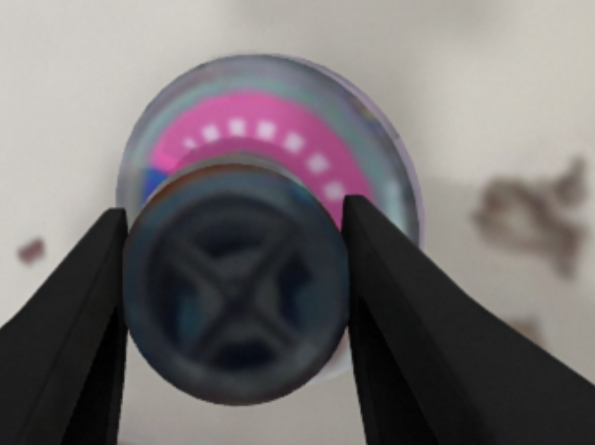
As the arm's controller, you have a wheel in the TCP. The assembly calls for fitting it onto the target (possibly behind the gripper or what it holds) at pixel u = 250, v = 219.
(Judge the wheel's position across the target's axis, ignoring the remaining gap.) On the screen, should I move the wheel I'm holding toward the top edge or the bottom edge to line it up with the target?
top
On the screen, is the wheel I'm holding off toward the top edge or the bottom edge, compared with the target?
bottom
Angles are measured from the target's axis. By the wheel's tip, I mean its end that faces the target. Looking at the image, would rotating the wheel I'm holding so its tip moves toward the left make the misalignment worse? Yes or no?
Yes
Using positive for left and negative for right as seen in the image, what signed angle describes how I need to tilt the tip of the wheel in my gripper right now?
-23.6°
